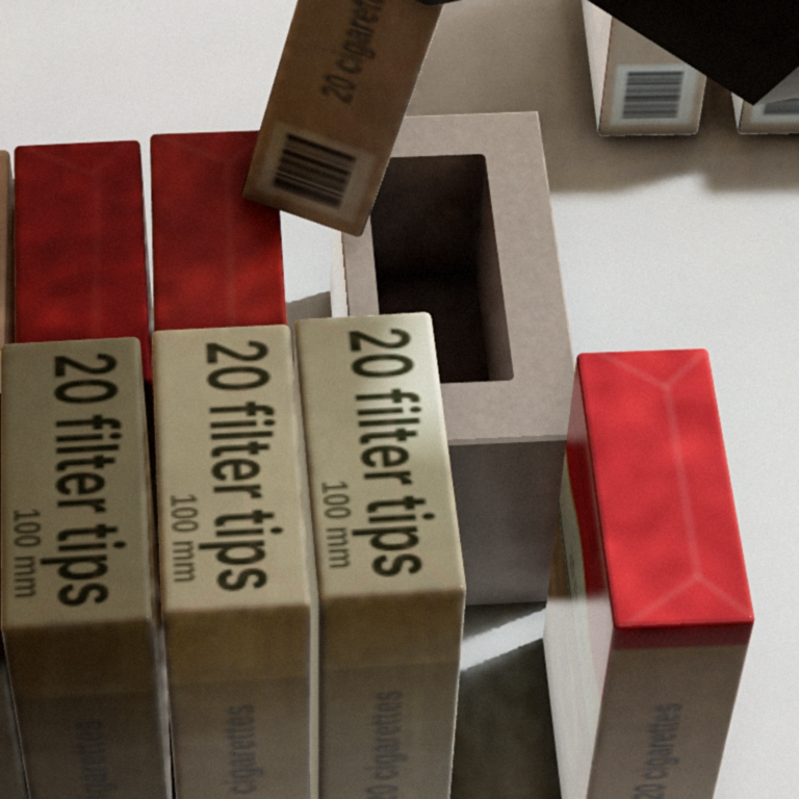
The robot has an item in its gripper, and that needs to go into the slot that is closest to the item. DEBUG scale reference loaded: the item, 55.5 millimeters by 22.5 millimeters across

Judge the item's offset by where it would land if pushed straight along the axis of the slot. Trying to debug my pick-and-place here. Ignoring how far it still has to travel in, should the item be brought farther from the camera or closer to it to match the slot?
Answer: Closer
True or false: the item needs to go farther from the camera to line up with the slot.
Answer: False
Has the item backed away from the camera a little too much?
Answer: Yes
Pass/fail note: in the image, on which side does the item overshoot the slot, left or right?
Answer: Left
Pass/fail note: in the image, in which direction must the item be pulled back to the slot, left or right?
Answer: Right
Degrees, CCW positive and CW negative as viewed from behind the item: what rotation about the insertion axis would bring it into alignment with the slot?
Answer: 18°
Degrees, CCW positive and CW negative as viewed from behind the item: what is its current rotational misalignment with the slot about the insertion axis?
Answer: -18°
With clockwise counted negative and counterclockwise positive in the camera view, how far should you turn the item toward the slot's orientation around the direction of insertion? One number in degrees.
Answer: +18°
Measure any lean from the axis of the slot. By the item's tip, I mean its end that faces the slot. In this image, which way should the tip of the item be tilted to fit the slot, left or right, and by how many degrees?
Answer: Right, 12 degrees
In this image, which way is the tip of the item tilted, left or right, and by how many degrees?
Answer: Left, 12 degrees
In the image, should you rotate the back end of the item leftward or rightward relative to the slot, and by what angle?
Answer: Leftward, 12°
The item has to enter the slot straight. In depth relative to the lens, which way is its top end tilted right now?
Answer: Toward the lens
